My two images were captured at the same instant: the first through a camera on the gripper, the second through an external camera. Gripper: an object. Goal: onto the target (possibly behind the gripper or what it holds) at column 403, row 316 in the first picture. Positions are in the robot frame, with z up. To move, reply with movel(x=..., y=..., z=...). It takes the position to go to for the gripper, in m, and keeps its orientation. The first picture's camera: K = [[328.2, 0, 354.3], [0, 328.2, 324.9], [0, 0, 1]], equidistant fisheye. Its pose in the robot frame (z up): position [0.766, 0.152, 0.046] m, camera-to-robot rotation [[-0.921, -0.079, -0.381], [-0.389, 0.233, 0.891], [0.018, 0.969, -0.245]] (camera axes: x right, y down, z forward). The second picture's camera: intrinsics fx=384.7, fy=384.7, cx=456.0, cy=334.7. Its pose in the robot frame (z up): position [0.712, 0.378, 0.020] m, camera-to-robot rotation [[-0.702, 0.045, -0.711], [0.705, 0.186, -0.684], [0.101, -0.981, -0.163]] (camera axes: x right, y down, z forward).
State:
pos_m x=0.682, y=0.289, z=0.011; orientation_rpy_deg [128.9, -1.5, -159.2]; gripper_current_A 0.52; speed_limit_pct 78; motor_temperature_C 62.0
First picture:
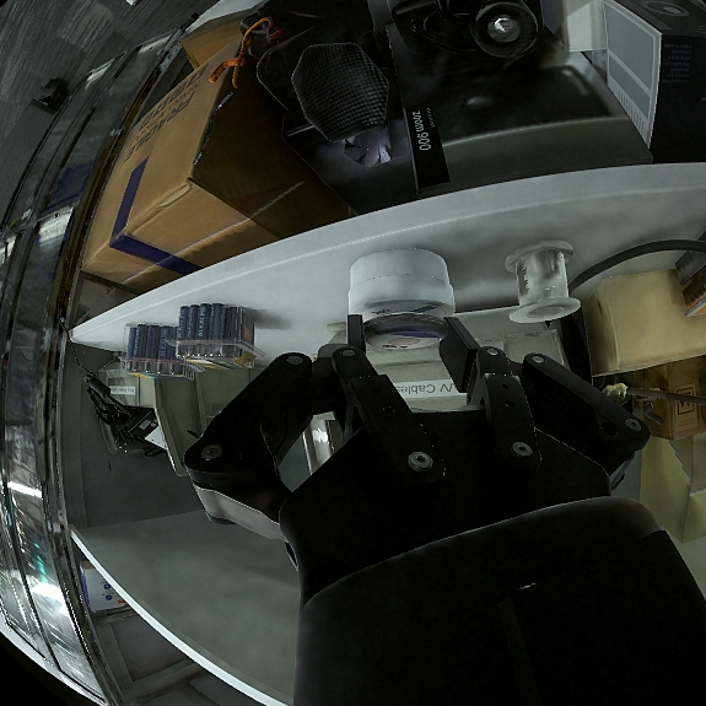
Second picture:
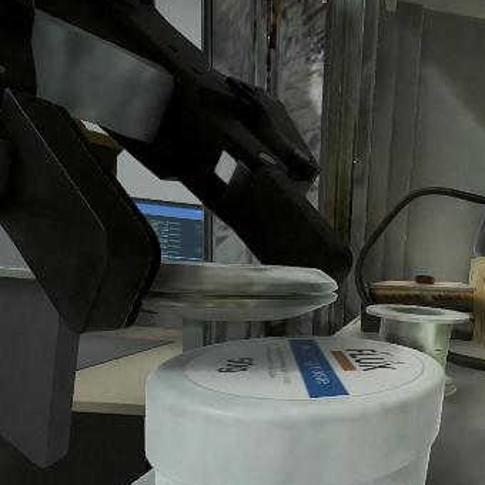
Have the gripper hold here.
movel(x=0.682, y=0.289, z=0.011)
